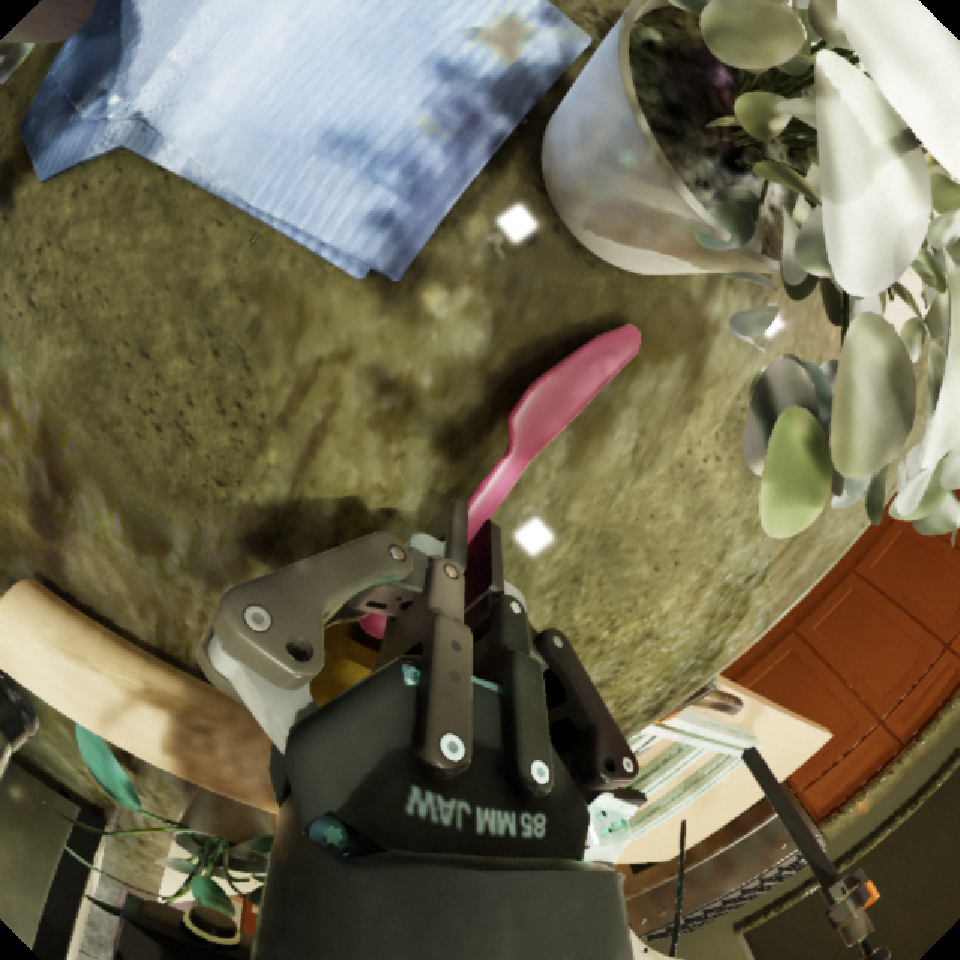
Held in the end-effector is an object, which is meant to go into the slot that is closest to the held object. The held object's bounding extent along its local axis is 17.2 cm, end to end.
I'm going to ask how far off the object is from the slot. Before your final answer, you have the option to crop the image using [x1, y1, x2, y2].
[280, 570, 430, 720]
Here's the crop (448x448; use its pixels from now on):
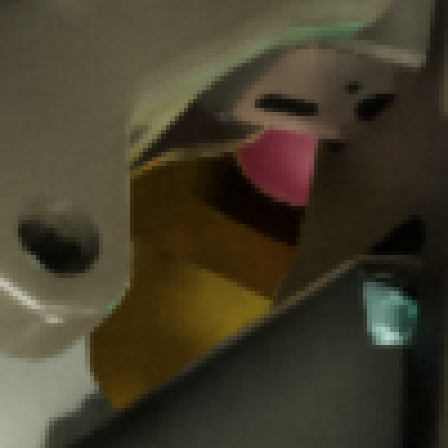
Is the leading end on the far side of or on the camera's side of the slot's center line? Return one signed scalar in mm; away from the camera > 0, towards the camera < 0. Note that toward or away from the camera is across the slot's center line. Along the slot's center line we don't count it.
0.4
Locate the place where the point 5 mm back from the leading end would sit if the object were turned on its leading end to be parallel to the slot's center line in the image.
[285, 171]
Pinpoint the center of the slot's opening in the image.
[256, 204]
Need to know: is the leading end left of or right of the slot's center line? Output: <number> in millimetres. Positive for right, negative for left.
0.2
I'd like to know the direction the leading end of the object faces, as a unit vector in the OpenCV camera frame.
[-0.63, 0.77, -0.02]
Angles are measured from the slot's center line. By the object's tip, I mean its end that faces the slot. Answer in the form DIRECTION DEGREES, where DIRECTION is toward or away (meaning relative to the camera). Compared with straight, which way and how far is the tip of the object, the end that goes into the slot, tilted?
toward 13
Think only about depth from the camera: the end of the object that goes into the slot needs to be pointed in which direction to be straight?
Away from the camera
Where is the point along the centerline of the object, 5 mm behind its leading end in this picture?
[287, 169]
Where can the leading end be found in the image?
[267, 194]
